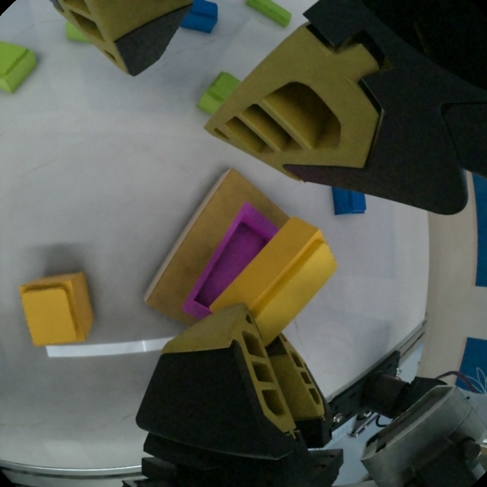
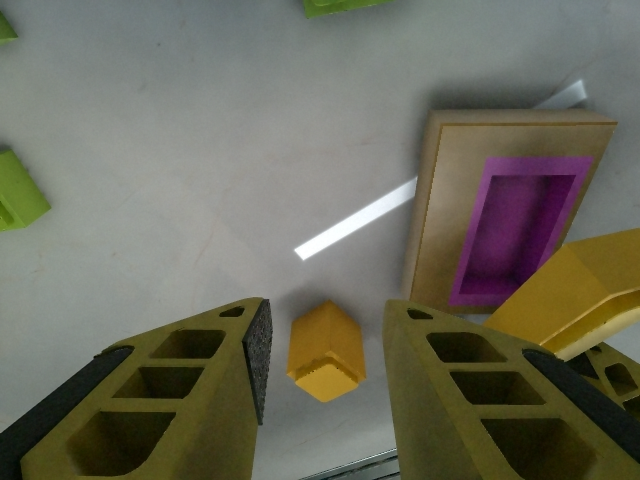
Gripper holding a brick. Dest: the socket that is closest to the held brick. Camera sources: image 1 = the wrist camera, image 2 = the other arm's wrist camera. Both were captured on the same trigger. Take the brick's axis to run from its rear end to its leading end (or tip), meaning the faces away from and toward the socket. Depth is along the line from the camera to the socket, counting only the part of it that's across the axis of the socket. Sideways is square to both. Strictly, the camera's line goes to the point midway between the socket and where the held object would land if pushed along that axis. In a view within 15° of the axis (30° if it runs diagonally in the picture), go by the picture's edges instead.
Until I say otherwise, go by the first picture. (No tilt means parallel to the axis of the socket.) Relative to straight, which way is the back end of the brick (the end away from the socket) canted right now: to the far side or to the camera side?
Far side
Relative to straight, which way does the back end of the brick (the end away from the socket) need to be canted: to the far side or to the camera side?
Camera side
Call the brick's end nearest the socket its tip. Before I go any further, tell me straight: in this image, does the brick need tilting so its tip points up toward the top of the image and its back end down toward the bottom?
No
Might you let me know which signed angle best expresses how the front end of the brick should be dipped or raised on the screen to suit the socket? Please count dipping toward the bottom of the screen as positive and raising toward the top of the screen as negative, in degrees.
+23°
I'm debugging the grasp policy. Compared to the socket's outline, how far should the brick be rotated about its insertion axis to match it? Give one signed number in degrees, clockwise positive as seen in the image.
-4°
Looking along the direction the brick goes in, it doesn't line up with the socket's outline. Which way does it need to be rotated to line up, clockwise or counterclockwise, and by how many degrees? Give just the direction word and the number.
counterclockwise 4
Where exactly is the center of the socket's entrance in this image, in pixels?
(239, 269)
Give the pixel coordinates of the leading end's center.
(266, 275)
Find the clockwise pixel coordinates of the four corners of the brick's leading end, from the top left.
(292, 215), (313, 247), (242, 325), (208, 307)
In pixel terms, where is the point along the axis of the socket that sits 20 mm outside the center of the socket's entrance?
(255, 272)
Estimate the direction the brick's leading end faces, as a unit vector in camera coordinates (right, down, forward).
[-0.49, -0.41, 0.76]
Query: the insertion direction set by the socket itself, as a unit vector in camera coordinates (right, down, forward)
[-0.48, 0.01, 0.88]
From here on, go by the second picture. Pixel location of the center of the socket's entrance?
(510, 241)
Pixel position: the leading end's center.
(545, 286)
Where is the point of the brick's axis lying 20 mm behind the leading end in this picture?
(581, 332)
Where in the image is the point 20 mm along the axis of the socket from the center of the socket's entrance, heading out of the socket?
(531, 268)
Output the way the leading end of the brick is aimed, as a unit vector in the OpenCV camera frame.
[-0.28, -0.76, 0.58]
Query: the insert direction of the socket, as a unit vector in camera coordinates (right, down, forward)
[0.01, -0.56, 0.83]
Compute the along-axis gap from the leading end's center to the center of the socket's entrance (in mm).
30.9 mm
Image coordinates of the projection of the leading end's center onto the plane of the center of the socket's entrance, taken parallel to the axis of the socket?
(511, 241)
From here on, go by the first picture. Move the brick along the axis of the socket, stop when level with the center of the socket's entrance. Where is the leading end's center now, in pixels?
(240, 270)
